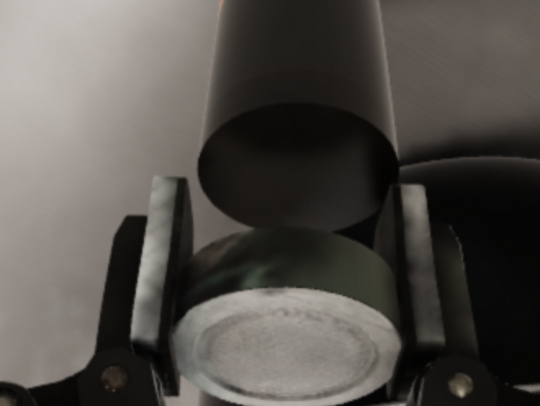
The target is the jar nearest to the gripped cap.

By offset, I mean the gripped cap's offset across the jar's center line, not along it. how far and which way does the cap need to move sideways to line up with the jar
1.8 mm right

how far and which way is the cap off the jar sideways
1.8 mm left

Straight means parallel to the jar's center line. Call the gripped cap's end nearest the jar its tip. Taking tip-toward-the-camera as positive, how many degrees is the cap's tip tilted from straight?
-4.1 degrees

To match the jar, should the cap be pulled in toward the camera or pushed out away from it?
Pulled in

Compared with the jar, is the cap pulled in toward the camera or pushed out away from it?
Pushed out
